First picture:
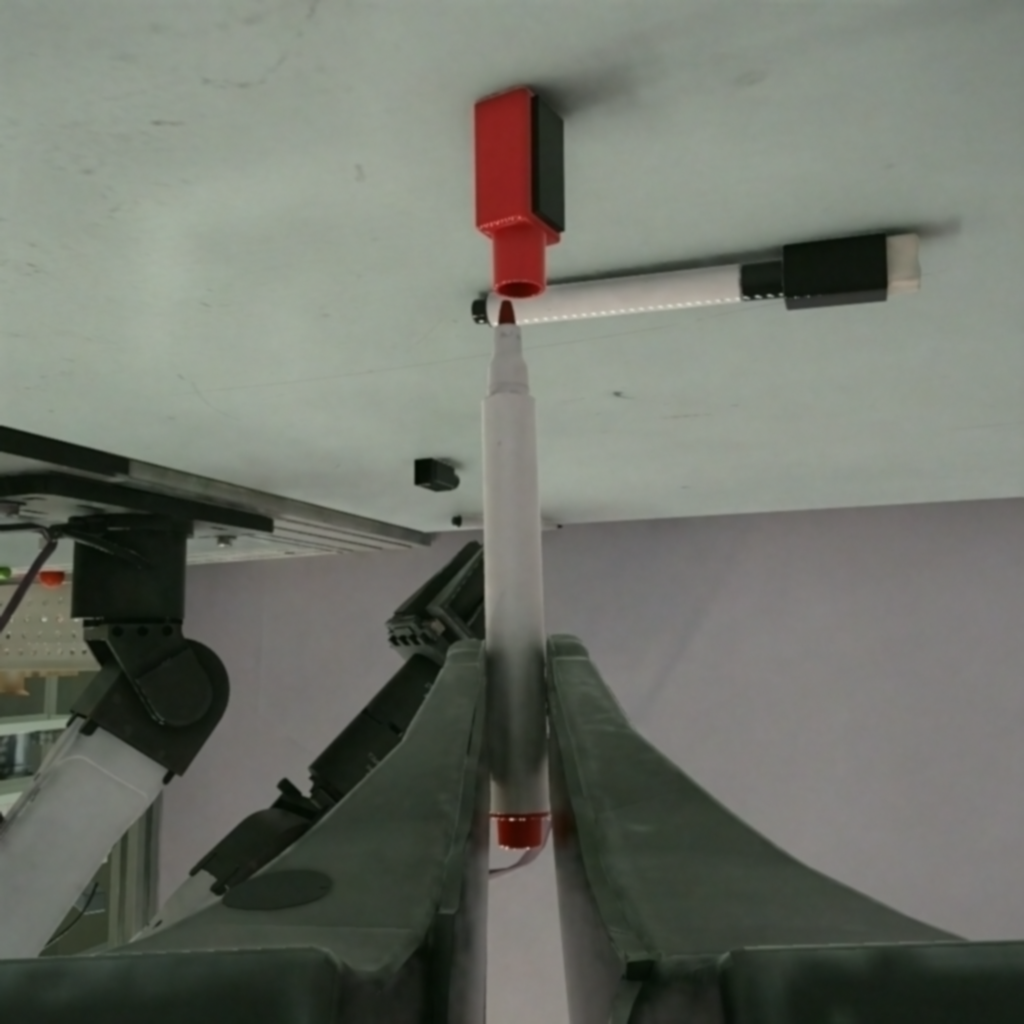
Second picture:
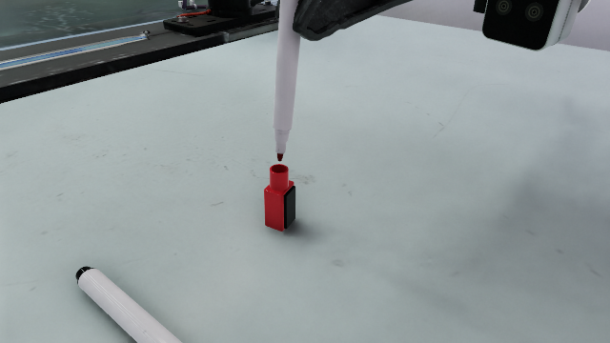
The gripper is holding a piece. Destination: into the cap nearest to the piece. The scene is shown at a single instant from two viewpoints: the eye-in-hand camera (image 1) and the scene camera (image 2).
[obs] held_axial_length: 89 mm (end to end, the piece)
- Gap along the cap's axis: 2.7 mm
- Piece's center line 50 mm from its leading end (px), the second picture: (287, 56)
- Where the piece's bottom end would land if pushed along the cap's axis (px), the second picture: (279, 165)
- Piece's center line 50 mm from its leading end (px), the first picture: (514, 589)
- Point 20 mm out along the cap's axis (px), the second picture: (278, 131)
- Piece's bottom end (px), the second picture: (279, 160)
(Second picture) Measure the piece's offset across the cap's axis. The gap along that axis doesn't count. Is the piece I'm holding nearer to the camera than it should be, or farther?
It's farther than it should be.
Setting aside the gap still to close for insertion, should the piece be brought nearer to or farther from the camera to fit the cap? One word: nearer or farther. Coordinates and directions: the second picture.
nearer
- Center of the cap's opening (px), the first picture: (519, 289)
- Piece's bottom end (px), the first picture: (506, 300)
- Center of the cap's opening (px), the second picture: (278, 168)
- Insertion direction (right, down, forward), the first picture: [-0.01, -0.99, 0.14]
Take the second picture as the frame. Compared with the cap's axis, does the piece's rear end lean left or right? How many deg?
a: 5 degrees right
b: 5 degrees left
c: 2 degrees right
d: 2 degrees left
a
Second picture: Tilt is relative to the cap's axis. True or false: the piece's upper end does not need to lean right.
true
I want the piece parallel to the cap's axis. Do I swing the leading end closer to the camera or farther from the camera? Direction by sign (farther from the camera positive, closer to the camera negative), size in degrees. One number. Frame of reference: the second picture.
+2
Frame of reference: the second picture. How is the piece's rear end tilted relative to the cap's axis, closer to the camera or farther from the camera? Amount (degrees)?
Farther, 2 degrees
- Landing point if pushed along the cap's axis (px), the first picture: (506, 286)
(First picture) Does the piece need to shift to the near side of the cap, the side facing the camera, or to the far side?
far
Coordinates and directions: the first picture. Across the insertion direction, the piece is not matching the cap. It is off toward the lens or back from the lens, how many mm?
Toward the lens, 1.8 mm.
